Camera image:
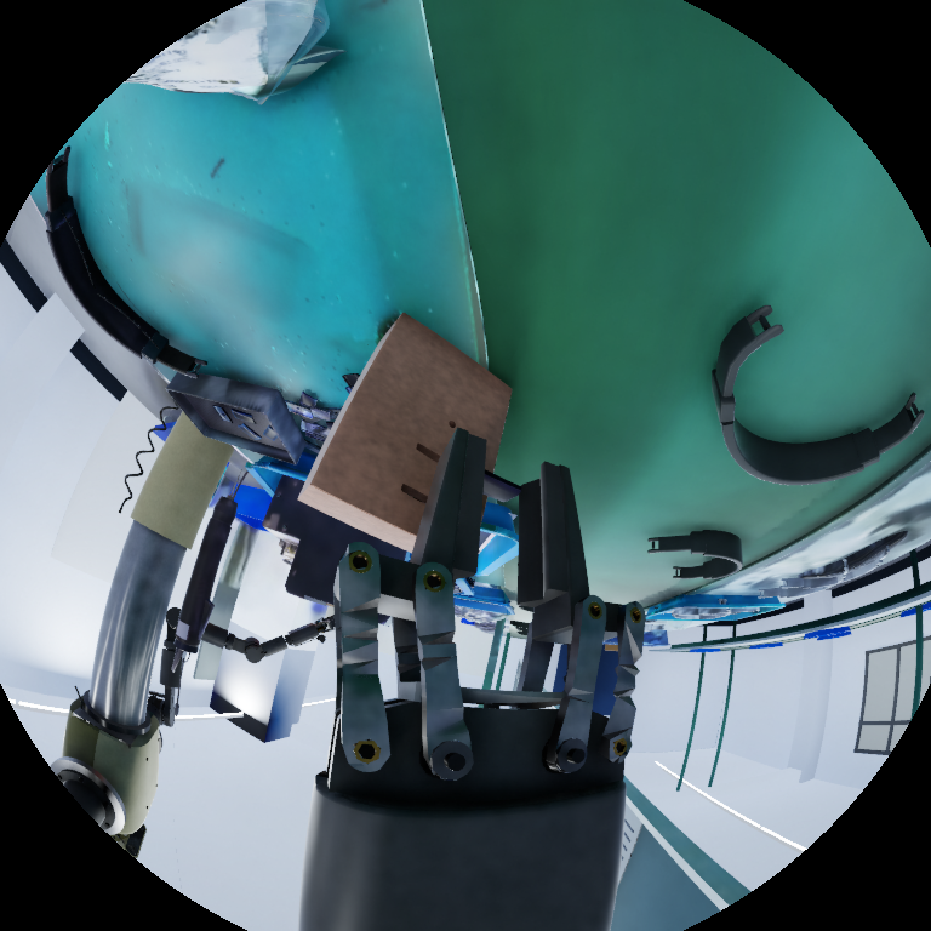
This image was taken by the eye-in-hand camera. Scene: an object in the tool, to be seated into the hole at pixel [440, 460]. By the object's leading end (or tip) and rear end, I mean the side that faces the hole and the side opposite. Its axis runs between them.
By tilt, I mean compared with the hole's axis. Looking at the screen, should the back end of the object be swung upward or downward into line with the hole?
downward
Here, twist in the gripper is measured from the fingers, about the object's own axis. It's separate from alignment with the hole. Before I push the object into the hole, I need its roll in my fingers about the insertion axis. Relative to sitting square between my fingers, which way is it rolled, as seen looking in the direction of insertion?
Clockwise
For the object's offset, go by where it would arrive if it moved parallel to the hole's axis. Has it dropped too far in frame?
Yes
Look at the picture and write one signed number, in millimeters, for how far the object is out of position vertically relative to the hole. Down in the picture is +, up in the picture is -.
+20.7 mm
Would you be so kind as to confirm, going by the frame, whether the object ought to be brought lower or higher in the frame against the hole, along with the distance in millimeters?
Higher, 20.7 mm
